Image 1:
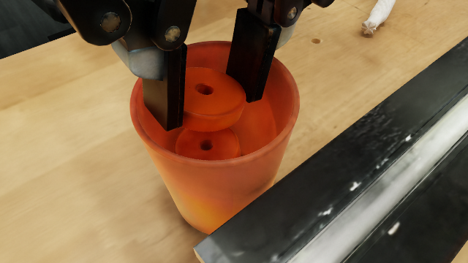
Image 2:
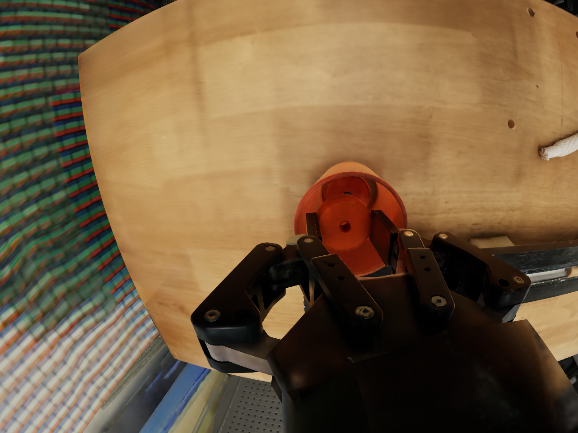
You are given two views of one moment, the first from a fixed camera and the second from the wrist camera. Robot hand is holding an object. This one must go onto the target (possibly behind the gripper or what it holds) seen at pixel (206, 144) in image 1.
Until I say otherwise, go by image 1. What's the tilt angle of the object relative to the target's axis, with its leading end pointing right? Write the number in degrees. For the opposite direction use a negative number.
-10
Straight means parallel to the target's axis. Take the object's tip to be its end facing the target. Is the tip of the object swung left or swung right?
It's swung left.
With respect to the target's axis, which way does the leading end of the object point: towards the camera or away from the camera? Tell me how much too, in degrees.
Towards, 8 degrees
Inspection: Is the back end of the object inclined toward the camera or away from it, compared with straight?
The back end is inclined 8° away from the camera.
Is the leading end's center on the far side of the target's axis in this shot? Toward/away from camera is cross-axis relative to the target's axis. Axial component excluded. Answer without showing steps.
No
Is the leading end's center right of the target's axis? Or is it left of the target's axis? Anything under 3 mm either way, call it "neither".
neither
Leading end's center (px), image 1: [201, 105]
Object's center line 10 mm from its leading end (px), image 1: [203, 88]
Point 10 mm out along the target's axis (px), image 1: [205, 133]
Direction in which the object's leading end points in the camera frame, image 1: [-0.17, 0.73, 0.66]
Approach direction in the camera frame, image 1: [-0.01, 0.63, 0.78]
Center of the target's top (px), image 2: [347, 196]
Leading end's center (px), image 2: [342, 220]
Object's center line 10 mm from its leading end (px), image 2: [345, 226]
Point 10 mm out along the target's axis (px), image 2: [347, 200]
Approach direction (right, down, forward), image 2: [0.21, -0.41, 0.89]
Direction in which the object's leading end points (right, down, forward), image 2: [0.00, -0.38, 0.93]
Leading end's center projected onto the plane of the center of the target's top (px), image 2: [343, 200]
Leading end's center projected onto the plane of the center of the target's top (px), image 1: [205, 152]
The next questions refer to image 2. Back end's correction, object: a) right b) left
b
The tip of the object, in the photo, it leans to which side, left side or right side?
left
